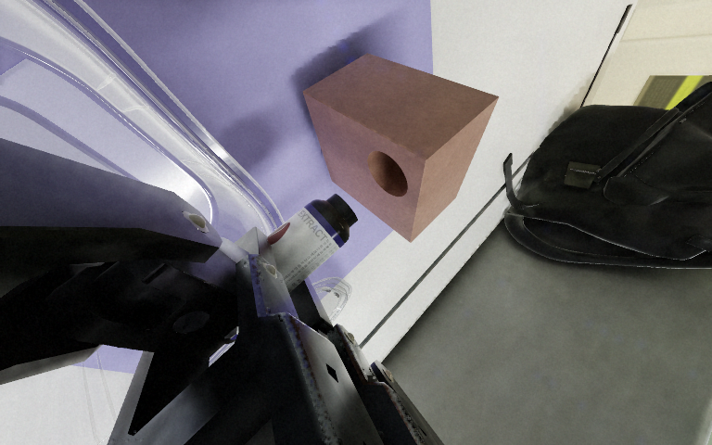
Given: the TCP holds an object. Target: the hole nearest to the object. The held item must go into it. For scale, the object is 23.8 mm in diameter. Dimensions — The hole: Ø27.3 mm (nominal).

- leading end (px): (345, 207)
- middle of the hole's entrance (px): (386, 175)
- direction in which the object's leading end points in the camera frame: [0.74, -0.65, 0.17]
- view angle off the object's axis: 79 degrees
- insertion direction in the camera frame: [0.72, -0.63, 0.28]
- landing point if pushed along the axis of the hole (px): (389, 170)
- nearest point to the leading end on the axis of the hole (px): (344, 210)
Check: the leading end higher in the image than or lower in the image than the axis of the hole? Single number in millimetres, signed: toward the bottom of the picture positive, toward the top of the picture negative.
-0.6
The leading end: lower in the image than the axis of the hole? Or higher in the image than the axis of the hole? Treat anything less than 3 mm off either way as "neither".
neither
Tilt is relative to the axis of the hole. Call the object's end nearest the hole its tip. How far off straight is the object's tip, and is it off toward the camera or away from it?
6°, toward the camera
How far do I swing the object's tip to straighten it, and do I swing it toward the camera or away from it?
6°, away from the camera
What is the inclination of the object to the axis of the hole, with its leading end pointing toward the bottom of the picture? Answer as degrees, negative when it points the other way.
-1
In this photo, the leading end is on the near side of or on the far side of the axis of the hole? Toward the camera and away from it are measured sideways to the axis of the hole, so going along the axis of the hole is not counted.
near side
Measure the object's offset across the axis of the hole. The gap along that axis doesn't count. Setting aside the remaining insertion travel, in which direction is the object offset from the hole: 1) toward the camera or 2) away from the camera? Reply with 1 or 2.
1
